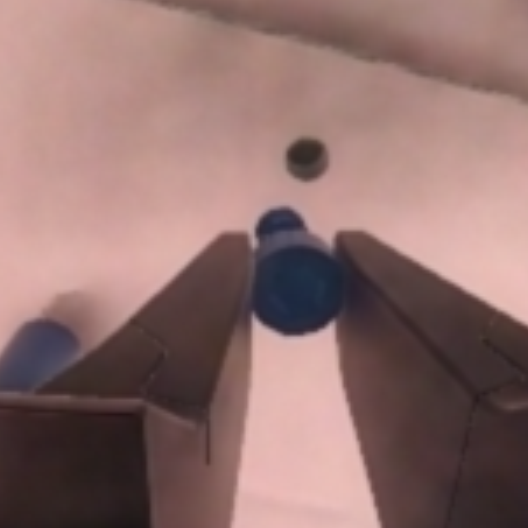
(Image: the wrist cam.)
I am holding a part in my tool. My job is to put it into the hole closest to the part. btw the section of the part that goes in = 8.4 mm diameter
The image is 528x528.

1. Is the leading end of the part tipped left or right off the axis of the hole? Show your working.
Leading end at [280, 230]
20 mm back along its center line: [292, 272]
If it were straight, that would be at [283, 273]
The difference has a component of 9.3 px right
At about 7.22 px/mm, that's 9.3 / 7.22 = 1.3 mm
Its rear end leans asin(1.3 / 20) = 4° that way, so its leading end points left
Answer: Left
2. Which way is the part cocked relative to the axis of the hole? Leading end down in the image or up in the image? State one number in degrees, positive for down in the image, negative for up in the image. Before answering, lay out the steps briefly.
Leading end at [280, 230]
20 mm back along its center line: [292, 272]
If it were straight, that would be at [283, 273]
The difference has a component of 1.2 px up in the image
At about 6.69 px/mm, that's 1.2 / 6.69 = 0.2 mm
Its rear end leans asin(0.2 / 20) = 1° that way, so its leading end points down in the image
Answer: +1
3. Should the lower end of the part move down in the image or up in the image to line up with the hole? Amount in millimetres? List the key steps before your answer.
Leading end at [280, 230], hole at [307, 159]
Gap along the axis ≈ 34.2 mm
Pushed straight in, it lands at [277, 180]
Its miss has a component of 20.8 px down in the image
Scale that way ≈ 4.75 px/mm
Offset = 20.8 / 4.75 = 4.4 mm
Answer: 4.4 mm up
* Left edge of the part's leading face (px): [254, 230]
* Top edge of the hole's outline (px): [307, 138]
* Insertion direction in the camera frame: [0.05, -0.09, 0.99]
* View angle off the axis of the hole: 13 degrees
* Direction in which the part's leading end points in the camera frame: [-0.01, -0.08, 1.00]
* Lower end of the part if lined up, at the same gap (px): [318, 204]
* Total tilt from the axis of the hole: 4 degrees
